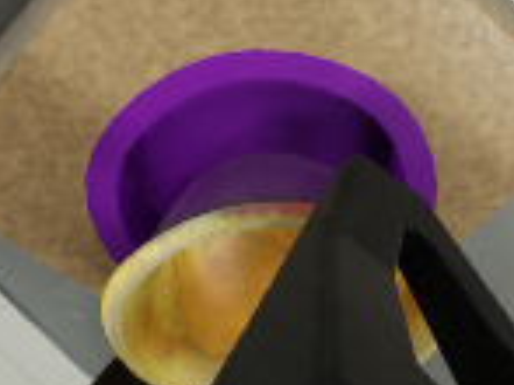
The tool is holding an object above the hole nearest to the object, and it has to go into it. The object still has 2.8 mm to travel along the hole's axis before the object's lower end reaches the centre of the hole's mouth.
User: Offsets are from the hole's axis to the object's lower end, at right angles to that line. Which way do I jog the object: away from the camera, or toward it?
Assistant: toward
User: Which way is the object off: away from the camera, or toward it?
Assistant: away
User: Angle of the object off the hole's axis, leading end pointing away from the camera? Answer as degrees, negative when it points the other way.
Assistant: -5
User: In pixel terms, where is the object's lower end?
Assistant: (268, 219)
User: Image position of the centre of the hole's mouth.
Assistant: (263, 203)
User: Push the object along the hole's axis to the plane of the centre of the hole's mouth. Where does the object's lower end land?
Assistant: (267, 208)
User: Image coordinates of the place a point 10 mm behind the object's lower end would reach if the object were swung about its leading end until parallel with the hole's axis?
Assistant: (272, 258)
